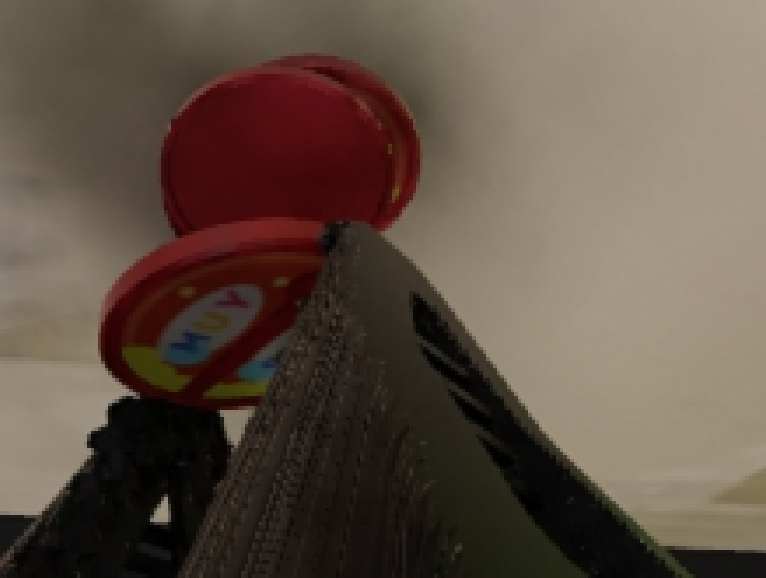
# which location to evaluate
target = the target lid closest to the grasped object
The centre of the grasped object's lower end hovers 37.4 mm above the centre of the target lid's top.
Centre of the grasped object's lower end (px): (254, 321)
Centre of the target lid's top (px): (277, 188)
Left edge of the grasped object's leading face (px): (100, 337)
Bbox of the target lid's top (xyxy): [160, 72, 394, 275]
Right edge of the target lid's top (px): (392, 200)
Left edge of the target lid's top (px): (158, 175)
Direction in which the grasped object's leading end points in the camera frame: [-0.20, -0.80, 0.57]
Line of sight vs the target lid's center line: 33 deg
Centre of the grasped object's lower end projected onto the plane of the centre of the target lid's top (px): (267, 196)
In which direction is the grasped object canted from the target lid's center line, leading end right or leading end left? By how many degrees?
13 deg left
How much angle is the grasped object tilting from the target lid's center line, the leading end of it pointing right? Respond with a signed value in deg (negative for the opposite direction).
-13
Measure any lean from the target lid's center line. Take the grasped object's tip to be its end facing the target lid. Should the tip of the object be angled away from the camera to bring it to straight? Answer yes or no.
yes
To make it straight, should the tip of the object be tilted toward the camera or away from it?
The tip should be tilted 9° away from the camera.
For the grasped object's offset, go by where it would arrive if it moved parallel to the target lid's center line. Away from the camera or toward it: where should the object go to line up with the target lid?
Toward it
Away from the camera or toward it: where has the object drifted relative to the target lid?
Away from it
